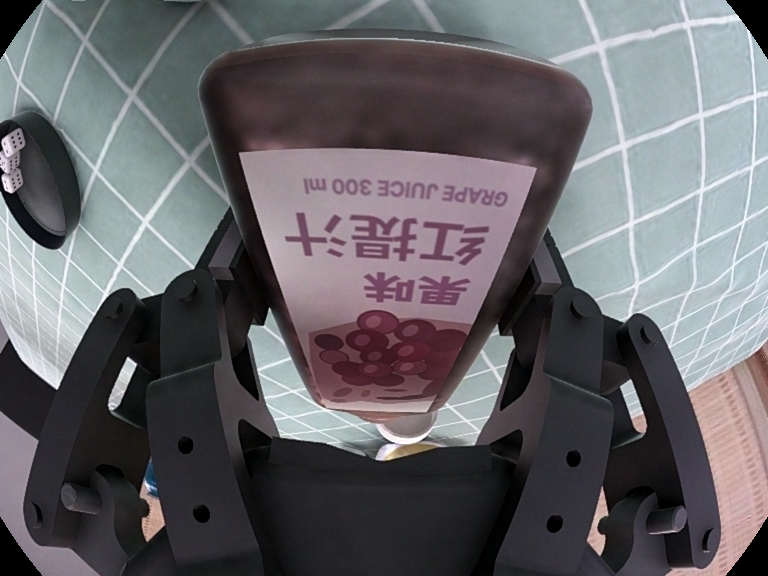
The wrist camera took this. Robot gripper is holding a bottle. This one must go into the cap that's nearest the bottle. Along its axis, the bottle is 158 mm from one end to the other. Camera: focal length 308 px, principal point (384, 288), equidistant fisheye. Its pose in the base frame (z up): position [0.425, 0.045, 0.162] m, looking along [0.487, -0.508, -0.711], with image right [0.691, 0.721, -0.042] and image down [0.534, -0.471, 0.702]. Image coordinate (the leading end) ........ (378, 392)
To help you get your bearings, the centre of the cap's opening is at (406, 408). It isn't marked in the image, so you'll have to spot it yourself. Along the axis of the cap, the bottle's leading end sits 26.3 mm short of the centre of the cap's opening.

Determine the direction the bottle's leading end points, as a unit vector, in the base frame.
[0.69, -0.72, -0.11]

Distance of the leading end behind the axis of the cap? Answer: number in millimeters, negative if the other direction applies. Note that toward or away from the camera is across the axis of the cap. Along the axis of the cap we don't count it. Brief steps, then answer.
Leading end at (378, 392), cap at (406, 408)
Gap along the axis ≈ 26.3 mm
Pushed straight in, it lands at (376, 410)
Its miss has a component of 7.7 px toward the viewer
Scale that way ≈ 1.45 px/mm
Offset = 7.7 / 1.45 = 5.3 mm
Answer: -5.3

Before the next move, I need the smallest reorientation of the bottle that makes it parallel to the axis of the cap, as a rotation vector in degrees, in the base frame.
[-5, -4, -1]

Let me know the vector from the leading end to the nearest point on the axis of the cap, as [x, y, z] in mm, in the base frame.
[13.4, 12.7, -2.8]

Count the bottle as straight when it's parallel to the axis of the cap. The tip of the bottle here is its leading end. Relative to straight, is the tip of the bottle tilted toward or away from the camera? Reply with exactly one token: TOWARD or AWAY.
AWAY

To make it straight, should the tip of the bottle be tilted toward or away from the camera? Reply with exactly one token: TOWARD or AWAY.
TOWARD

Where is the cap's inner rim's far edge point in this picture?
(410, 383)

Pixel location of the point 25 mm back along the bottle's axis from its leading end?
(379, 375)

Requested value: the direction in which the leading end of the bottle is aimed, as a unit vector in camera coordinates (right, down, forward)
[-0.03, 0.63, 0.78]

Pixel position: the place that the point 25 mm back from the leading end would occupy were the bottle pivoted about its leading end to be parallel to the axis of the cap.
(379, 370)

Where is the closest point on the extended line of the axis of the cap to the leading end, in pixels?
(411, 390)
